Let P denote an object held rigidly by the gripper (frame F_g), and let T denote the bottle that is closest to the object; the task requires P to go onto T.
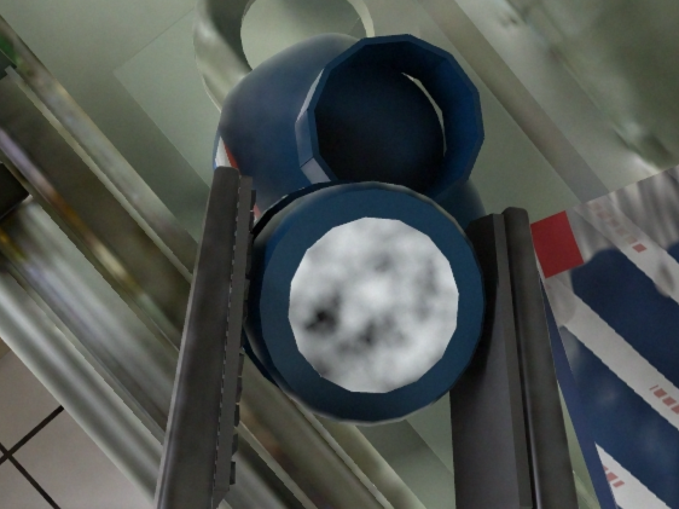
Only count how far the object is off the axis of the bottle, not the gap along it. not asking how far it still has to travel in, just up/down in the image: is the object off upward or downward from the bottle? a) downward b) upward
a

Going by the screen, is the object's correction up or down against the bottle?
The correction is up on the screen.

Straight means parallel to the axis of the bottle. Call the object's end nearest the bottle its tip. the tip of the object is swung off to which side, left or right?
left

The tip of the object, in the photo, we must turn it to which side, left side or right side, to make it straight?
right

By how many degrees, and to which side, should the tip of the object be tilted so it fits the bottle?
3° to the right

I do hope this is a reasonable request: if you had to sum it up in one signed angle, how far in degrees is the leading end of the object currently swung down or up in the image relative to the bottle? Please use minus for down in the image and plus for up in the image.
+2°

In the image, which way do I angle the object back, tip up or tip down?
Tip down

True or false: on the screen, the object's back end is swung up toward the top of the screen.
False

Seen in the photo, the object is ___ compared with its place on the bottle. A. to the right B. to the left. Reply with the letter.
B

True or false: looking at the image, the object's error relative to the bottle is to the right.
False
